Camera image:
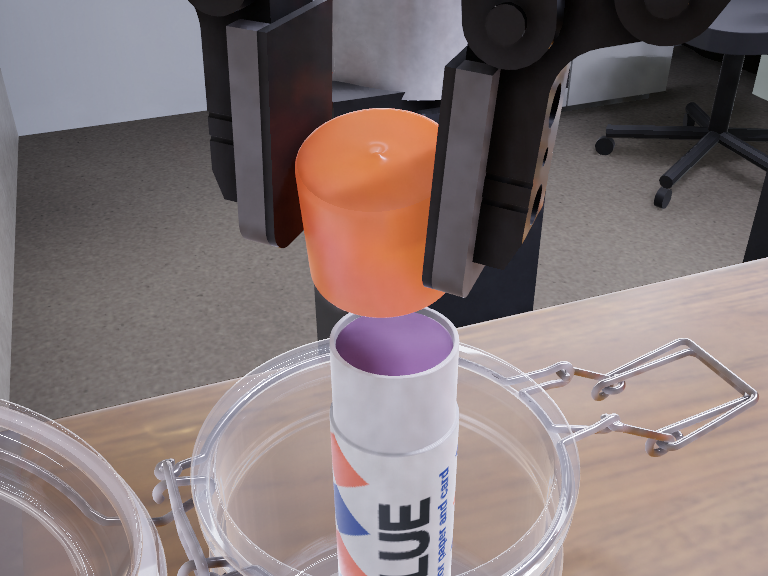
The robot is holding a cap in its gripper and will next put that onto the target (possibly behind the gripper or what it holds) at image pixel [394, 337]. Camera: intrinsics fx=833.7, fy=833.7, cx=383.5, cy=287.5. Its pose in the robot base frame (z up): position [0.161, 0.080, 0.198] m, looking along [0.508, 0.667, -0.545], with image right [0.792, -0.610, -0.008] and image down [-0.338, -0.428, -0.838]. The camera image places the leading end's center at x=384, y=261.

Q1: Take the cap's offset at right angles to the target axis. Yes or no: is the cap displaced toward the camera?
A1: No
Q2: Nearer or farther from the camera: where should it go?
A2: nearer
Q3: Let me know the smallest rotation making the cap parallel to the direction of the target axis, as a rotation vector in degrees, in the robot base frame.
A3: [-11, 11, 0]
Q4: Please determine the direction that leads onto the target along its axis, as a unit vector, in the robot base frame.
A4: [0.00, 0.00, -1.00]
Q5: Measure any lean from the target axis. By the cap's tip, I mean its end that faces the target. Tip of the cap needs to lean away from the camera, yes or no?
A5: No
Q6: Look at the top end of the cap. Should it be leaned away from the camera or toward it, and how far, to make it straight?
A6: Away from the camera, 15 degrees
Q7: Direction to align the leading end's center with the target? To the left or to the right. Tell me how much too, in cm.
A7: 0.18 cm right
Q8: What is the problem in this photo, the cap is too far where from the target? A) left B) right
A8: A
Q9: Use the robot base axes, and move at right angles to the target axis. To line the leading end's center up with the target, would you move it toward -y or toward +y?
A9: -y
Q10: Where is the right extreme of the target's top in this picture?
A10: x=459, y=337
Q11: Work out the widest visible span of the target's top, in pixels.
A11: 130
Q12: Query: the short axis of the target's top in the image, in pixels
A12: 77
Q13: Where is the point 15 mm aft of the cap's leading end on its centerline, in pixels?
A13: x=379, y=200
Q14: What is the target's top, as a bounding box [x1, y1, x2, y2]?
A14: [330, 301, 459, 378]
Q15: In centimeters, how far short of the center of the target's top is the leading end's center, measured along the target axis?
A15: 1.66 cm
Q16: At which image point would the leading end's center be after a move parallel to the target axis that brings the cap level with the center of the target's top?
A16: x=384, y=334
